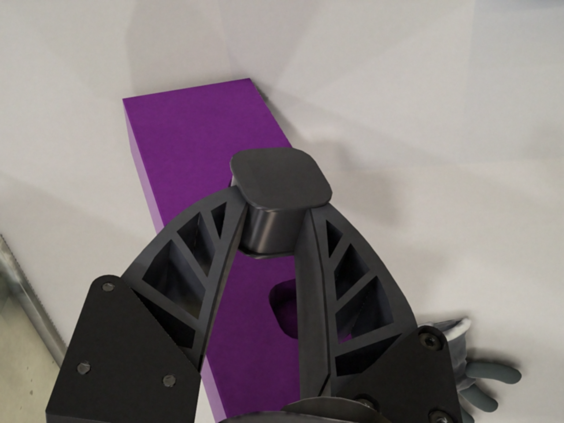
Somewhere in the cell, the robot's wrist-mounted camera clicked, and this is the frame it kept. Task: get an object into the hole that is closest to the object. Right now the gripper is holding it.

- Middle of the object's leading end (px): [268, 228]
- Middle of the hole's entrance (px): [310, 305]
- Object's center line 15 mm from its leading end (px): [277, 191]
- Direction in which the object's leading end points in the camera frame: [-0.20, 0.73, 0.65]
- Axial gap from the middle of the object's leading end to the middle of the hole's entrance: 46.0 mm
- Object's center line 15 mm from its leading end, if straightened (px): [268, 191]
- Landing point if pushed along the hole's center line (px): [265, 319]
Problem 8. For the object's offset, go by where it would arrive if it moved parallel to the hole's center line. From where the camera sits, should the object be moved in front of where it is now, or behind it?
behind
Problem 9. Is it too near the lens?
Yes
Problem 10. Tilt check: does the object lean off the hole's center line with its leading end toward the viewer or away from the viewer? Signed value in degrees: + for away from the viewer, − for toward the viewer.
-2
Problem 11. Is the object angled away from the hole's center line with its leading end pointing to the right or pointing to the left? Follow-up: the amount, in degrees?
9° left
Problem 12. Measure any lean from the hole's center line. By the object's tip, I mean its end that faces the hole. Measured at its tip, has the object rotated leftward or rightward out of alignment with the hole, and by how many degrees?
Leftward, 9°
